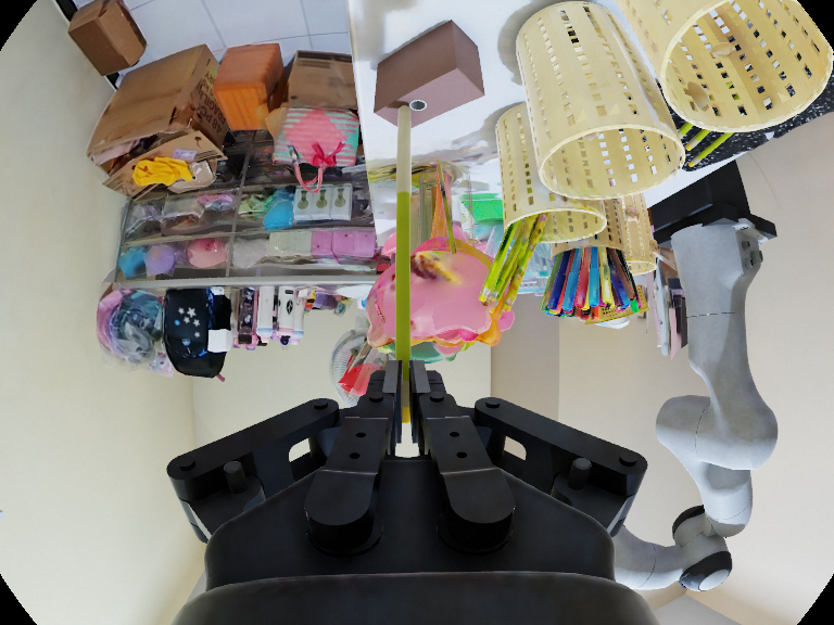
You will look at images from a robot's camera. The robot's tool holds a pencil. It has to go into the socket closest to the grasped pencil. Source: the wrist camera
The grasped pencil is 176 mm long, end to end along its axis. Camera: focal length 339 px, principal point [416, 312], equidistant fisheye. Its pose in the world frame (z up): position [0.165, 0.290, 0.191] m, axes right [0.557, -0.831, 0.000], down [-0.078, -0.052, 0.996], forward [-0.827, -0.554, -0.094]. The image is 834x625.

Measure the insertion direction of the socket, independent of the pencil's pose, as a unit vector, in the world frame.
[0.00, 0.00, -1.00]
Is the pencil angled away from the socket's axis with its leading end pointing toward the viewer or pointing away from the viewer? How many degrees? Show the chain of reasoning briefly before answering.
If it were straight, the pencil would be seen about 50° from end-on
It's seen about 46° from end-on
Its tail end leans 50 - 46 = 4° toward the viewer, so its leading end points away from the viewer
Answer: Away, 4 deg
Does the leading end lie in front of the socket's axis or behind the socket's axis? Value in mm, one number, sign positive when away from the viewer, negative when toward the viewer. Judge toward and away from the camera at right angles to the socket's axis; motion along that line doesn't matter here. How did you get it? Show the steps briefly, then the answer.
Leading end at [404, 108], socket at [418, 105]
Gap along the axis ≈ 2.8 mm
Pushed straight in, it lands at [404, 104]
Its miss has a component of 0.4 px toward the viewer
Scale that way ≈ 1.0 px/mm
Offset = 0.4 / 1.0 = 0.4 mm
Answer: -0.4
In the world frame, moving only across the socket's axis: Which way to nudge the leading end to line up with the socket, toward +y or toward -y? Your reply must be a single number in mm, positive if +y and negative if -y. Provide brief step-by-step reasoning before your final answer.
Move to the right ≈ 8.1 mm, along [0.54, -0.84, 0.00]
Move away from the viewer ≈ 0.4 mm, along [-0.84, -0.54, 0.00]
y: 8.1 × -0.84 + 0.4 × -0.54 = -7.0 mm
Answer: -7.0
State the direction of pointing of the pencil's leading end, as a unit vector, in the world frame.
[-0.06, -0.03, -1.00]
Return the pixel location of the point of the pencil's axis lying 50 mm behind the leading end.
[403, 174]
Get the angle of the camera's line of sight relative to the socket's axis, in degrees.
50 deg
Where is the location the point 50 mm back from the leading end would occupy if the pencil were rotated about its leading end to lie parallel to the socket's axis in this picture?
[403, 177]
